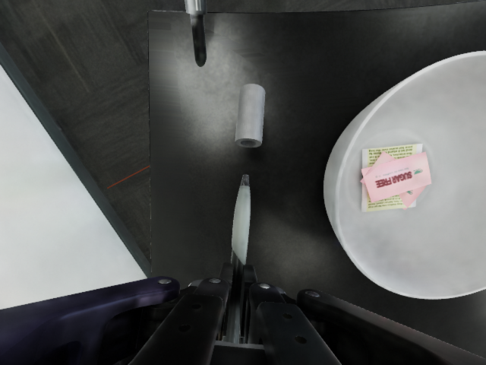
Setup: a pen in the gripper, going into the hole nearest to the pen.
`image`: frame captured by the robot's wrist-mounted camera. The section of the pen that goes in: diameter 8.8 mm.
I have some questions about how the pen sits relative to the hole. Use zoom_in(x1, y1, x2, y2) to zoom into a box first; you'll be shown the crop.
zoom_in(200, 130, 310, 240)
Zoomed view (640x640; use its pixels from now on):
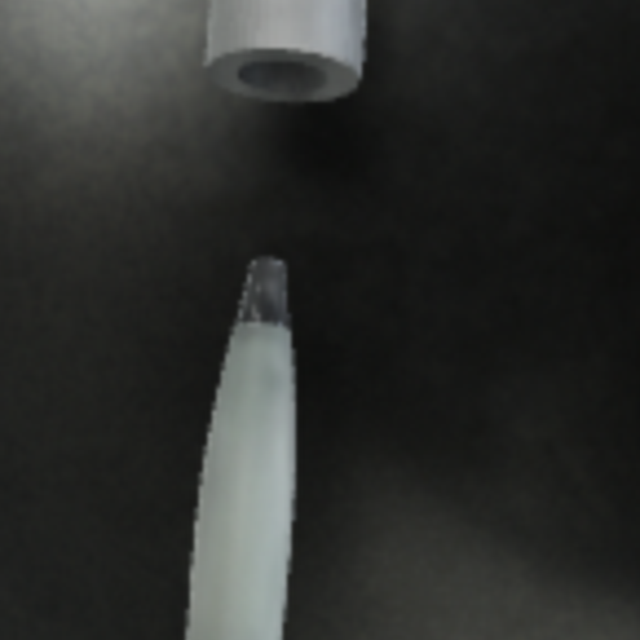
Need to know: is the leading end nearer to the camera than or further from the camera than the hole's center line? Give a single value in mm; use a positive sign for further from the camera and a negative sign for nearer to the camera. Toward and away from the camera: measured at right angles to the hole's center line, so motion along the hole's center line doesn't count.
6
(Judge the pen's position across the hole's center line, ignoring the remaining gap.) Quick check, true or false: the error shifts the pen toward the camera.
False
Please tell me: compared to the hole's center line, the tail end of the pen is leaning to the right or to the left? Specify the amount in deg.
left, 1°
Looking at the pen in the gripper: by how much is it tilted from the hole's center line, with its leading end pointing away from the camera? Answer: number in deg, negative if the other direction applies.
6
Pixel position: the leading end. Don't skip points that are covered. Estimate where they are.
(268, 261)
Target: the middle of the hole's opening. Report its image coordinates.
(282, 77)
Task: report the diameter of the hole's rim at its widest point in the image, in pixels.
92 px
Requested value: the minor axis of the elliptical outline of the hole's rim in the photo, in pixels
32 px
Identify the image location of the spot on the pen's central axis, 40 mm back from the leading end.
(236, 605)
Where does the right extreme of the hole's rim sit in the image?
(328, 80)
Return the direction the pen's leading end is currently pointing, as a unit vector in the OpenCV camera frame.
[0.09, -0.97, 0.24]
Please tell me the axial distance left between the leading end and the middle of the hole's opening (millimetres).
21 mm
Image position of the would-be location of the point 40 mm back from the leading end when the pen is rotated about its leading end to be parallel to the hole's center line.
(242, 602)
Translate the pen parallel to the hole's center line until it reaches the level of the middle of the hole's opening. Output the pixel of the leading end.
(281, 93)
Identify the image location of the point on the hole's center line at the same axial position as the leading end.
(269, 253)
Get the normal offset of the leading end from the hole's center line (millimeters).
6 mm
